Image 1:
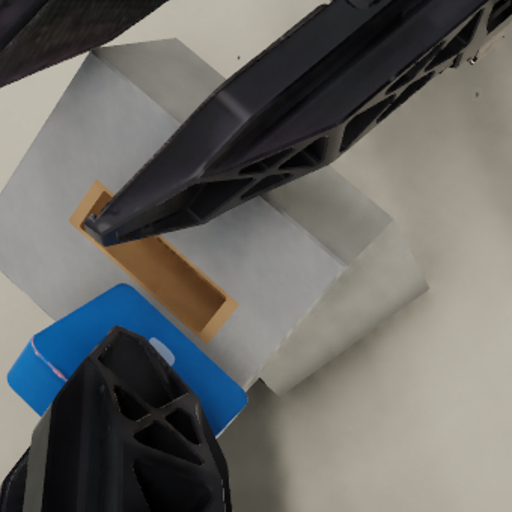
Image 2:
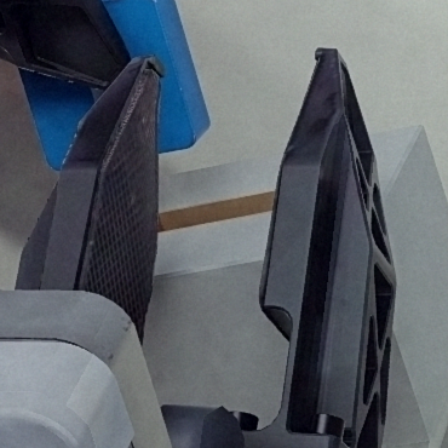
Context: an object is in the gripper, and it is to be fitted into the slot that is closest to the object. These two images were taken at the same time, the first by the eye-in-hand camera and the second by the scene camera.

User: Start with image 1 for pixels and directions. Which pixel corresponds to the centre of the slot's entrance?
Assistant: (151, 261)

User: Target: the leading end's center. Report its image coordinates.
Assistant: (175, 353)

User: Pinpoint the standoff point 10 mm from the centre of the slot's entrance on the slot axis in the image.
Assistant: (129, 274)

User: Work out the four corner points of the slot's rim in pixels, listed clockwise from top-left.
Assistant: (104, 189), (227, 298), (199, 333), (78, 226)

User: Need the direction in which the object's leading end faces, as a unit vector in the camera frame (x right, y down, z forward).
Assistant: [0.42, -0.24, 0.87]

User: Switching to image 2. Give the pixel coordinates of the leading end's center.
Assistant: (132, 152)

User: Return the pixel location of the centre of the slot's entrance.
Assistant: (226, 209)

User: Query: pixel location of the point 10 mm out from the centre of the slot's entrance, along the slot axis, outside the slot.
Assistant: (210, 163)

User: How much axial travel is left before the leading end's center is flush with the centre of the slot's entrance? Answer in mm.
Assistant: 14 mm

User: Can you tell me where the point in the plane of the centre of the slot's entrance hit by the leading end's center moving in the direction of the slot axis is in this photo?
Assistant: (155, 216)

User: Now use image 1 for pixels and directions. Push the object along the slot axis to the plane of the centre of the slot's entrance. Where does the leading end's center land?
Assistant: (203, 329)

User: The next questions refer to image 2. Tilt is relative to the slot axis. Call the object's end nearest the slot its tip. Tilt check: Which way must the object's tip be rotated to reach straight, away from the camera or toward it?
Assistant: The tip must be rotated 3° away from the camera.

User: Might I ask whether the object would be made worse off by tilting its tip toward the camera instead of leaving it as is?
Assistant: Yes

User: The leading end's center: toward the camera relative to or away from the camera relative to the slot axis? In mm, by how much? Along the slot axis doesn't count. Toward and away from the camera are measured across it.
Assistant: away, 10 mm

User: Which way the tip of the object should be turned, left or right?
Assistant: It should be turned to the right.

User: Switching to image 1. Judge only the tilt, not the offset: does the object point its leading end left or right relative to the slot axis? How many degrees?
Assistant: right, 4°

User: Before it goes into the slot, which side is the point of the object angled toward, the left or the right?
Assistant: It's angled toward the right.

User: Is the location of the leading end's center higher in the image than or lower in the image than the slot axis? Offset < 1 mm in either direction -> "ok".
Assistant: lower

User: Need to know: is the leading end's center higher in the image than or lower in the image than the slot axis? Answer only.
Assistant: lower
